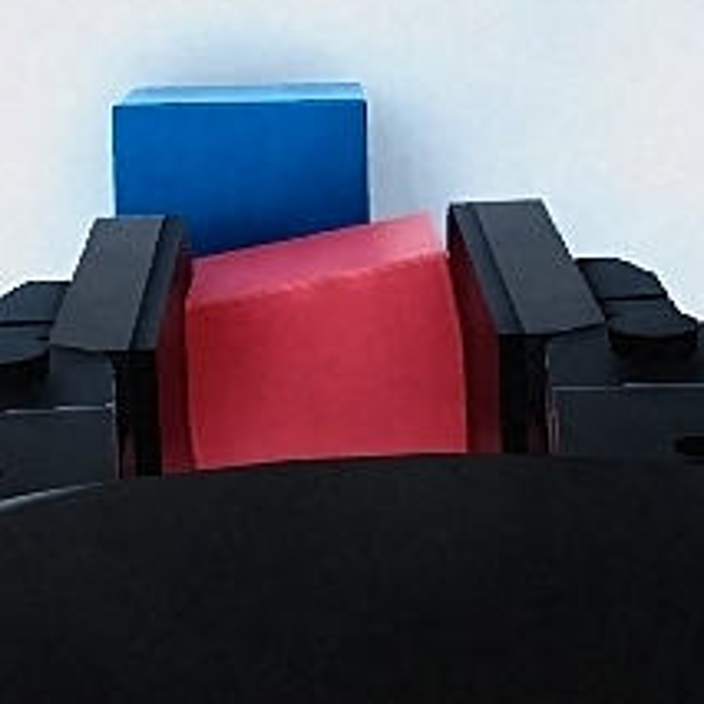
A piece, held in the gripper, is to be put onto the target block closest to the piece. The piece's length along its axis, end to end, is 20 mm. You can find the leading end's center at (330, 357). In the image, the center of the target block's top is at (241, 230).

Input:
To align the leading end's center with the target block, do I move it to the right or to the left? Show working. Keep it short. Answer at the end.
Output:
Leading end at (330, 357), target block at (241, 230)
Gap along the axis ≈ 0.4 mm
Pushed straight on, it lands at (330, 356)
Its miss has a component of 89.0 px to the right
Scale that way ≈ 12.67 px/mm
Offset = 89.0 / 12.67 = 7.0 mm
Answer: Left
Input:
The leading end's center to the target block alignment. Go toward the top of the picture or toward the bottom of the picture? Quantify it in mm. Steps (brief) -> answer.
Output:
Leading end at (330, 357), target block at (241, 230)
Gap along the axis ≈ 0.4 mm
Pushed straight on, it lands at (330, 356)
Its miss has a component of 126.5 px toward the bottom of the picture
Scale that way ≈ 12.61 px/mm
Offset = 126.5 / 12.61 = 10.0 mm
Answer: 10.0 mm up
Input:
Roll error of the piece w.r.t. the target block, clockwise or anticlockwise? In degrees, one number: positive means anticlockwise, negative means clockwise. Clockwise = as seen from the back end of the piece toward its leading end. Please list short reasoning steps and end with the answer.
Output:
Across its leading end, its midline runs from (205, 383) to (457, 332)
Matched to the target block, that would run from (202, 360) to (459, 355)
So it's rolled about 10° anticlockwise
Answer: 10
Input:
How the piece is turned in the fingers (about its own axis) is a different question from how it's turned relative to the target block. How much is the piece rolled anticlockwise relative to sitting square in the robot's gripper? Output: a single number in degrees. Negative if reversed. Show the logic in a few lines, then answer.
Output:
Across its leading end, its midline runs from (205, 383) to (457, 332)
Square in the fingers, that would run from (202, 363) to (459, 352)
So it's rolled about 9° anticlockwise
Answer: 9
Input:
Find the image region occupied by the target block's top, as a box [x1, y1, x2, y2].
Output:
[109, 97, 374, 361]
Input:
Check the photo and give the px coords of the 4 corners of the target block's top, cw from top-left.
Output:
(109, 103), (368, 97), (374, 356), (116, 361)
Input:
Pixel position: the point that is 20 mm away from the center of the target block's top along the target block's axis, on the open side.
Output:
(232, 268)
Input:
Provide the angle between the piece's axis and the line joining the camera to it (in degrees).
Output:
12
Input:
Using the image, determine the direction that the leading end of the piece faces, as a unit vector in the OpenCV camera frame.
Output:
[0.01, -0.06, 1.00]
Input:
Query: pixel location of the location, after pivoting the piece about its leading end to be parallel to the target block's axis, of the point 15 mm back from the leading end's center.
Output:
(331, 397)
